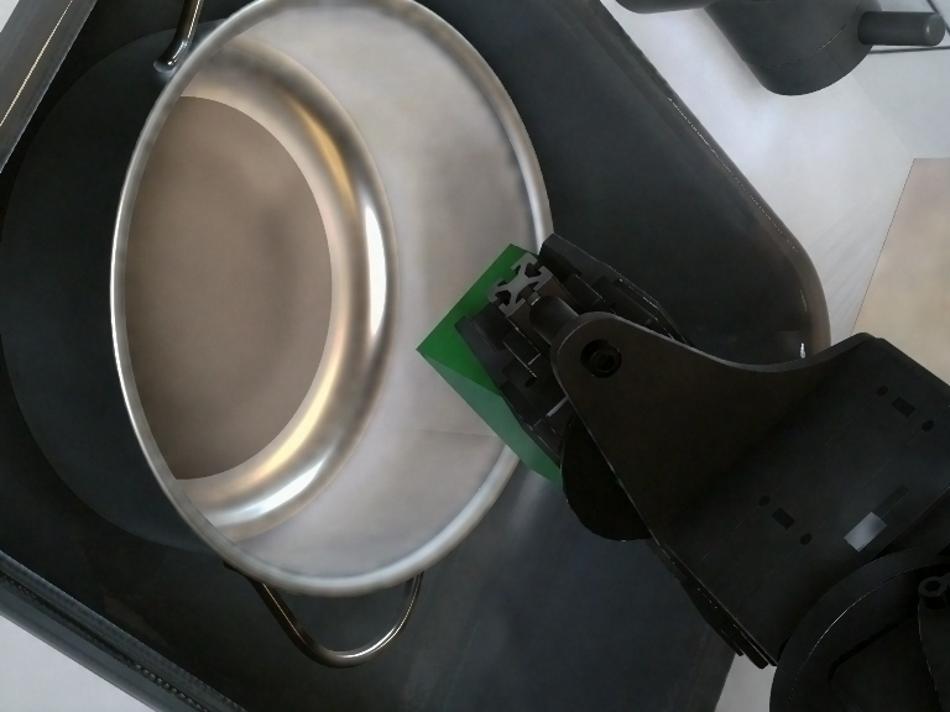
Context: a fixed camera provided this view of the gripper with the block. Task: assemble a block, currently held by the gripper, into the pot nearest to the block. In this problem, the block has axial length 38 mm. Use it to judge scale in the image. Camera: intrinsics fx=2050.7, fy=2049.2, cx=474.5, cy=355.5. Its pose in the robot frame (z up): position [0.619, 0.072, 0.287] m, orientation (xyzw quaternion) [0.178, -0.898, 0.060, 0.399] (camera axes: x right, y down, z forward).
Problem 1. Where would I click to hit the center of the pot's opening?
[359, 290]
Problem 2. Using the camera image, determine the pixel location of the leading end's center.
[519, 357]
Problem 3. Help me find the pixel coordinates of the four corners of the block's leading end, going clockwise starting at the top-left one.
[510, 243], [617, 365], [528, 467], [415, 349]
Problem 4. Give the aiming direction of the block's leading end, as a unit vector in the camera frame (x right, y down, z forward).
[-0.48, -0.26, 0.84]
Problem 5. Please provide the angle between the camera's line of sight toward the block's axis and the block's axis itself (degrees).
34°
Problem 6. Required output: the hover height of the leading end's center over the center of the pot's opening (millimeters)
36.4 mm
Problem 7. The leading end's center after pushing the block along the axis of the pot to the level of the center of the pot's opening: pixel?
[383, 351]
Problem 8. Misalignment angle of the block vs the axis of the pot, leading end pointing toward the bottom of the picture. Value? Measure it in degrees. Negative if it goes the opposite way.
-13
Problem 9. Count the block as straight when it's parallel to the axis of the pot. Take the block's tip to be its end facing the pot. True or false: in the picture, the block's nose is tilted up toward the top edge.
True
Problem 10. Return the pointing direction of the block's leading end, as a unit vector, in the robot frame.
[-0.19, -0.32, -0.93]
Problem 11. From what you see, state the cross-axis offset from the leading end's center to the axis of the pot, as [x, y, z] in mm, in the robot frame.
[11.3, -8.6, 0.0]
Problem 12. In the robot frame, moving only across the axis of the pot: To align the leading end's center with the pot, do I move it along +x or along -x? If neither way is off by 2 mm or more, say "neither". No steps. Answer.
+x
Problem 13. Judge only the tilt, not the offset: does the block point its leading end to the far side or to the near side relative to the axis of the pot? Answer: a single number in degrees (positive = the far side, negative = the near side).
17
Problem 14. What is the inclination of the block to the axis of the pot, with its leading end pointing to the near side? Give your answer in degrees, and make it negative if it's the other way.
-17
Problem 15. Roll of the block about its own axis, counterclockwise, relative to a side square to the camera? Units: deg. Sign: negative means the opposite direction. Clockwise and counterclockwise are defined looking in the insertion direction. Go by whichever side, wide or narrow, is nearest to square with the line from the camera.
-17
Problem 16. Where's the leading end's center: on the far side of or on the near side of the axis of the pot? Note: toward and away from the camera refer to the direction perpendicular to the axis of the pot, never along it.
Far side
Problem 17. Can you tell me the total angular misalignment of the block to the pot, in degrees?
22°
